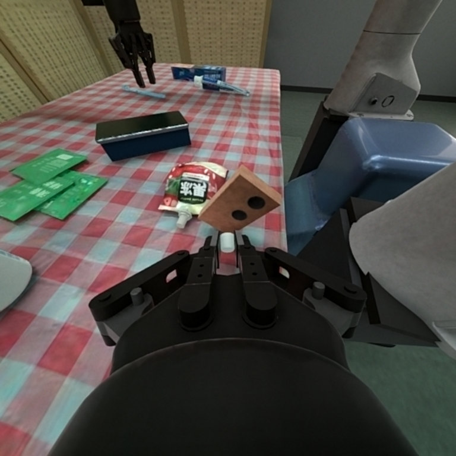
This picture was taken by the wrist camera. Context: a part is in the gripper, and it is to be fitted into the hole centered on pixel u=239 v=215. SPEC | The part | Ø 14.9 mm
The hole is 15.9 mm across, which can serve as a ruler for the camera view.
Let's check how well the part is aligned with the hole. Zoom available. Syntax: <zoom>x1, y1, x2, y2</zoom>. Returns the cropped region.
<zoom>190, 180, 290, 280</zoom>
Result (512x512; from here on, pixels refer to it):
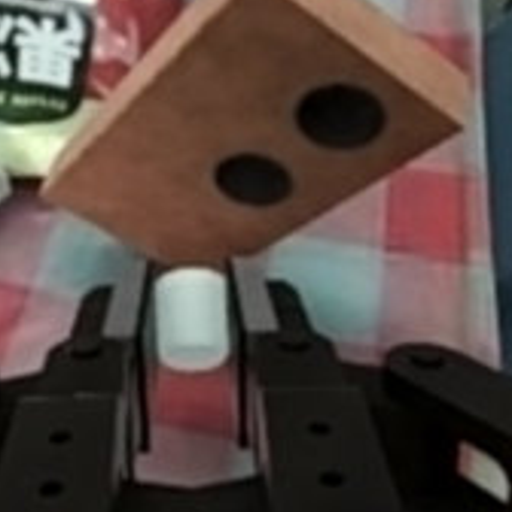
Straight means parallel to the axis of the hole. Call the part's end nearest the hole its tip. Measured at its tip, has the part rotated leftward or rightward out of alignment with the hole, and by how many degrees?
Leftward, 13°
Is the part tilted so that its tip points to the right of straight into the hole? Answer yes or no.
no
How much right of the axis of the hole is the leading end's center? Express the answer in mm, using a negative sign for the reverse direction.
-7.4
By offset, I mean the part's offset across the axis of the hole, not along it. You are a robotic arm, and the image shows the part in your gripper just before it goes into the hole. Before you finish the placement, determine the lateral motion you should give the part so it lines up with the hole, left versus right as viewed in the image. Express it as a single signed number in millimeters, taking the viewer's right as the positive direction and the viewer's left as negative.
+7.4 mm
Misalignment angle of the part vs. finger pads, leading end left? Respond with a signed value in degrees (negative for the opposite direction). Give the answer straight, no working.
0
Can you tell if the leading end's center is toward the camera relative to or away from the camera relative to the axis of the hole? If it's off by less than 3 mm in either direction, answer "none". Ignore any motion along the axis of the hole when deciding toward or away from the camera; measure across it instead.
away
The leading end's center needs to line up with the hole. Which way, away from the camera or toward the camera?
toward
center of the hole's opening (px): (252, 181)
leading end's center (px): (191, 286)
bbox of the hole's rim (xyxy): [215, 155, 290, 205]
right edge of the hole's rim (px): (289, 189)
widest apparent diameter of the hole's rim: 76 px
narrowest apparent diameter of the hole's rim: 48 px
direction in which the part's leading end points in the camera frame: [-0.02, -0.86, 0.52]
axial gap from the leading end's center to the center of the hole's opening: 22.0 mm
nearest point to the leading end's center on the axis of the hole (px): (234, 267)
